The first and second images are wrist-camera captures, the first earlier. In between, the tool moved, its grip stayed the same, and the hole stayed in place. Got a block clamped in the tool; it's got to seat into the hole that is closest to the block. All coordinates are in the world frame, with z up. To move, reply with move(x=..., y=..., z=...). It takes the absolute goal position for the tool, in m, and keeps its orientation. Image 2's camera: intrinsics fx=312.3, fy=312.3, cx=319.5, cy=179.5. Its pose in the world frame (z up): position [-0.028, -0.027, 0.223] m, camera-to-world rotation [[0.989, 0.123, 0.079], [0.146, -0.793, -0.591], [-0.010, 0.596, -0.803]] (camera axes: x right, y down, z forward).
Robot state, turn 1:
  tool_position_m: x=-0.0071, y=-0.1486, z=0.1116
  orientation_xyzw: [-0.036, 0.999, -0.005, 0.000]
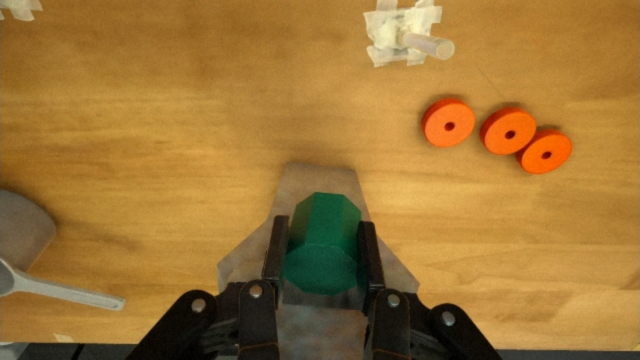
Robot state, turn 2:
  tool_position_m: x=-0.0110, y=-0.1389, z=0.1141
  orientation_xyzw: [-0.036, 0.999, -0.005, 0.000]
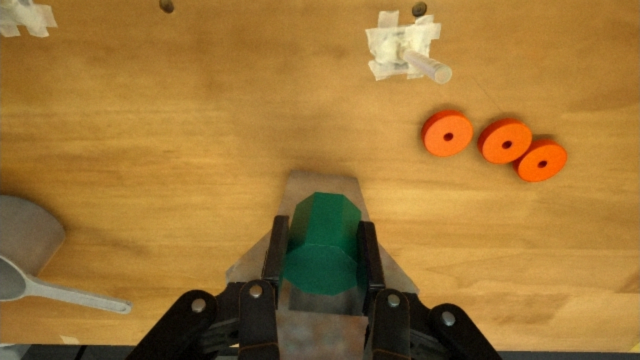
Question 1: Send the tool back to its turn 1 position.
move(x=-0.0071, y=-0.1486, z=0.1116)
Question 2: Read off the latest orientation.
[-0.036, 0.999, -0.005, 0.000]
